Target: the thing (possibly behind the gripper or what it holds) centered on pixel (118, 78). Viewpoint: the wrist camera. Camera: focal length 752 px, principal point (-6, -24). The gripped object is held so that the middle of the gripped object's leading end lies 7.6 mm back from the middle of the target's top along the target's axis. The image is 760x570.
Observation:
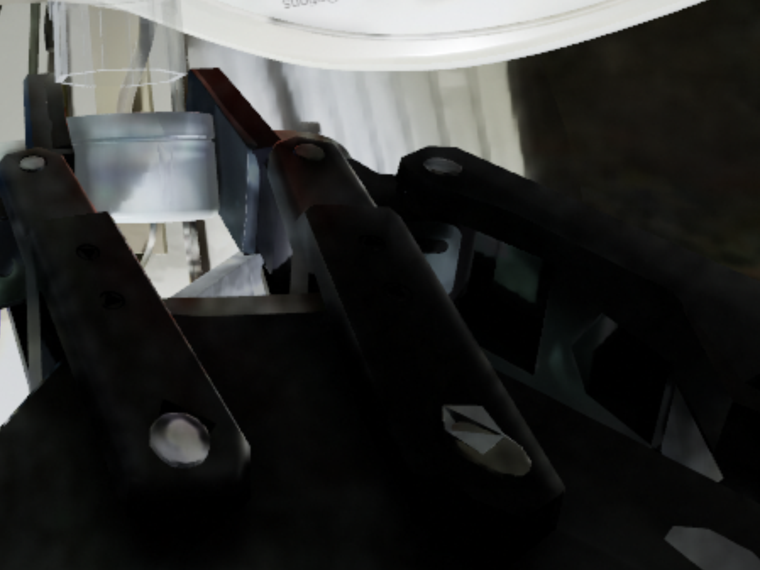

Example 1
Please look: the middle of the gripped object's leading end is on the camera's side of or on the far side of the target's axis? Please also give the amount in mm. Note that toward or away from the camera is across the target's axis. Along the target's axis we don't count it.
Can't tell exactly from this view: probably between 2.0 mm to the camera's side and 9.0 mm to the far side. A closer look or another angle would help.
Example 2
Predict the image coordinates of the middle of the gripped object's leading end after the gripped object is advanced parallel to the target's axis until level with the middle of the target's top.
(131, 80)
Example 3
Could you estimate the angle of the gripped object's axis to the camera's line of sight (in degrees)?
86
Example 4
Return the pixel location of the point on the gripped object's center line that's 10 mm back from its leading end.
(137, 168)
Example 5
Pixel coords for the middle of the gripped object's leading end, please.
(133, 117)
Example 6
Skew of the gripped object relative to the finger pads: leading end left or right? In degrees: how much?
1 degree right
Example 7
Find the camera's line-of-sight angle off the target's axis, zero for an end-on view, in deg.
82
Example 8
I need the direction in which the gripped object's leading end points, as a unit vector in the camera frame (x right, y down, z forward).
[-0.02, -0.97, 0.26]
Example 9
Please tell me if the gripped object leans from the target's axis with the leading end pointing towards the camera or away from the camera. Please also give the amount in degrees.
1 degree towards
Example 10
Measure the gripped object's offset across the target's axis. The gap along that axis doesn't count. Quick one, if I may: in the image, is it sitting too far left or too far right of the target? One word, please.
right
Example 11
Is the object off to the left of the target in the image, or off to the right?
It's off to the right.
